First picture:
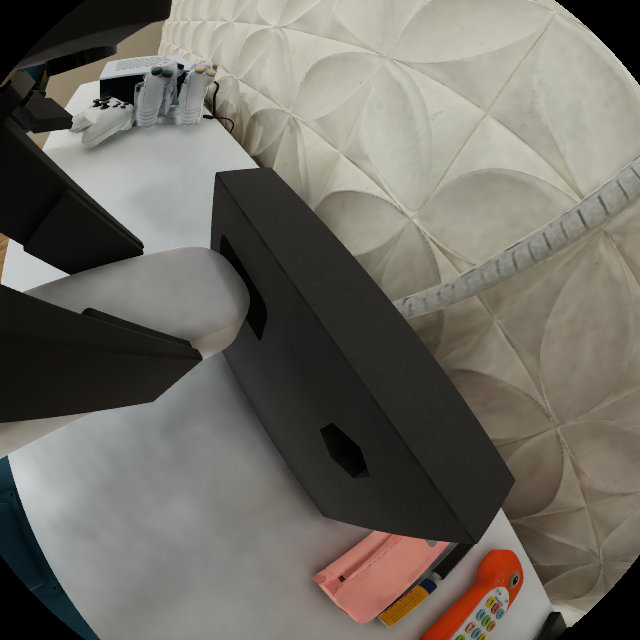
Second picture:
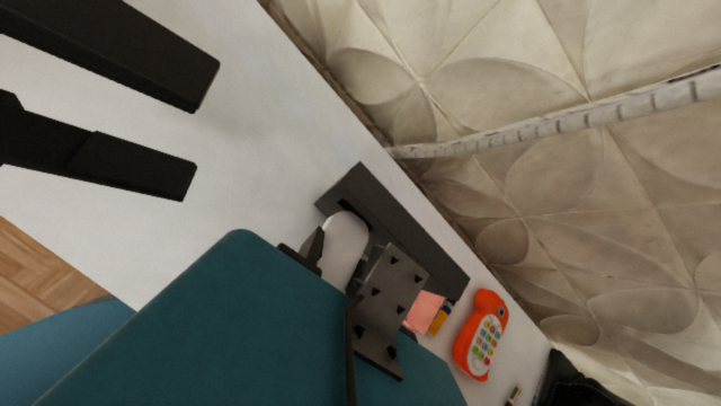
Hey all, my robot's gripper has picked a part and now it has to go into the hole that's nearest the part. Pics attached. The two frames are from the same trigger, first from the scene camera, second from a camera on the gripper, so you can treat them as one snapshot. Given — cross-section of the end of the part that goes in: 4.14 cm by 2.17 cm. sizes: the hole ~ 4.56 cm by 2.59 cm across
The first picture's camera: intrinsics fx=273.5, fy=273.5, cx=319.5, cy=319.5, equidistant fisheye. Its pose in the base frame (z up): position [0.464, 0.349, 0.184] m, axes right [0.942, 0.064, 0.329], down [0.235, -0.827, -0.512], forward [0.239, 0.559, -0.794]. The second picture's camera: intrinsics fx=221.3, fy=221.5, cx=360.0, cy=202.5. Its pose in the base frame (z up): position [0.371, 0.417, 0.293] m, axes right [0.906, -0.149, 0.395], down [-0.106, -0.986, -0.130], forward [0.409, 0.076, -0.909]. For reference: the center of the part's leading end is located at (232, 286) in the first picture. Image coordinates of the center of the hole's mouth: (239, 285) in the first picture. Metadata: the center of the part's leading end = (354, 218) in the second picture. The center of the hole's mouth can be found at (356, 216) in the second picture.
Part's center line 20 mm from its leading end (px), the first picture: (190, 299)
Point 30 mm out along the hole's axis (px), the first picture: (171, 308)
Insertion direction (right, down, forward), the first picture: [0.78, -0.33, 0.53]
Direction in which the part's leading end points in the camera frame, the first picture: [0.61, -0.31, 0.73]
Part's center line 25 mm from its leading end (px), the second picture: (342, 239)
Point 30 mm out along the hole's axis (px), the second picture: (336, 239)
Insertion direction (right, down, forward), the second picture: [0.62, -0.69, 0.37]
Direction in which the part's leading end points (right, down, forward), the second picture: [0.42, -0.74, 0.53]
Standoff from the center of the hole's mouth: 2.8 mm
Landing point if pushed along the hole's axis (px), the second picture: (356, 216)
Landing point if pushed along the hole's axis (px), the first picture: (238, 284)
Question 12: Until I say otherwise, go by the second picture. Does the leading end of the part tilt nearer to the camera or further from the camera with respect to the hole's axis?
Further
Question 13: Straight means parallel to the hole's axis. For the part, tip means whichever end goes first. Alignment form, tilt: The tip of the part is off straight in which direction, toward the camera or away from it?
The tip is off straight by 11° away from the camera.
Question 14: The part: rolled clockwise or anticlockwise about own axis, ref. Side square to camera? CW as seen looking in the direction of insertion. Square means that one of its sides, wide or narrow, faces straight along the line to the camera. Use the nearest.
Clockwise
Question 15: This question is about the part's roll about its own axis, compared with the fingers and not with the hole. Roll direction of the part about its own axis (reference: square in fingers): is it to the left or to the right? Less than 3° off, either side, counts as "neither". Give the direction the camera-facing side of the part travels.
neither
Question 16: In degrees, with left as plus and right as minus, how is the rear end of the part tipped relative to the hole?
-11°
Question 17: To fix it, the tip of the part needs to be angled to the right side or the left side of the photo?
It needs to be angled to the right side.
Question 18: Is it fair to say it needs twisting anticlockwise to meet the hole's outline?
Yes
